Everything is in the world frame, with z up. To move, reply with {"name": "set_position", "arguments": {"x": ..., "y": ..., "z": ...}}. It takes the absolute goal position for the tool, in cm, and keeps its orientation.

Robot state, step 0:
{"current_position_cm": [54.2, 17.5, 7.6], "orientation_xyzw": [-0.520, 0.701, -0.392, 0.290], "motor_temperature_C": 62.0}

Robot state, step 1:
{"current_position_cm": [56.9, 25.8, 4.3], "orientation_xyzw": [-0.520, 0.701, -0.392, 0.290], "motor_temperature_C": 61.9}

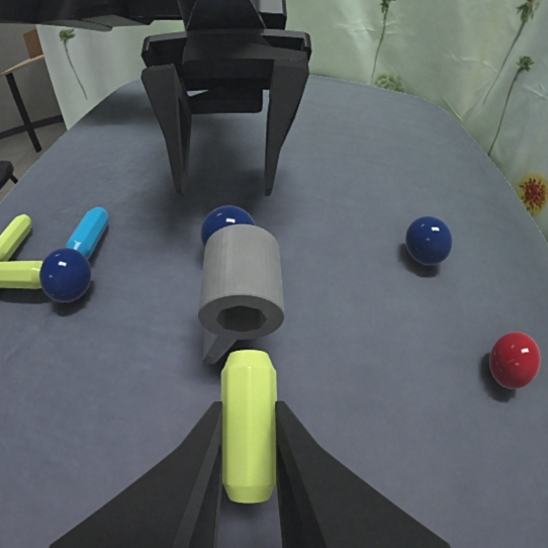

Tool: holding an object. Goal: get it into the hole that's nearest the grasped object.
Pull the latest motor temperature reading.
61.9 C

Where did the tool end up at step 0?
[54.2, 17.5, 7.6]
